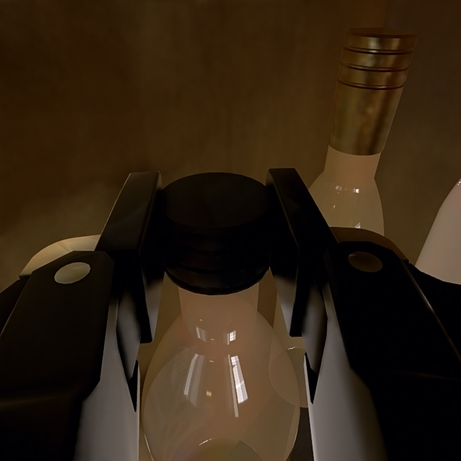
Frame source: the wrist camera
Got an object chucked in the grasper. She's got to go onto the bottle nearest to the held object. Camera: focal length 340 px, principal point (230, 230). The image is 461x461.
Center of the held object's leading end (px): (216, 256)
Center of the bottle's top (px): (218, 281)
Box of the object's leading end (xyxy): [162, 226, 271, 295]
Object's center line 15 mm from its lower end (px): (215, 210)
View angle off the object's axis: 51 deg
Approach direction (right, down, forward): [-0.01, 0.81, 0.59]
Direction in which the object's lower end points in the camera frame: [0.00, 0.82, 0.57]
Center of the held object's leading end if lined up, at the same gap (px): (218, 245)
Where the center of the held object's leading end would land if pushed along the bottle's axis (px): (217, 293)

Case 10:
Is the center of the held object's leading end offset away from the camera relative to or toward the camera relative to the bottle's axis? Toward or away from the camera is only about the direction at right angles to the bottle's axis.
Toward

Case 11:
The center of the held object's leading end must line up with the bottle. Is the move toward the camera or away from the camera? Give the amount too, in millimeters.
Away, 5 mm
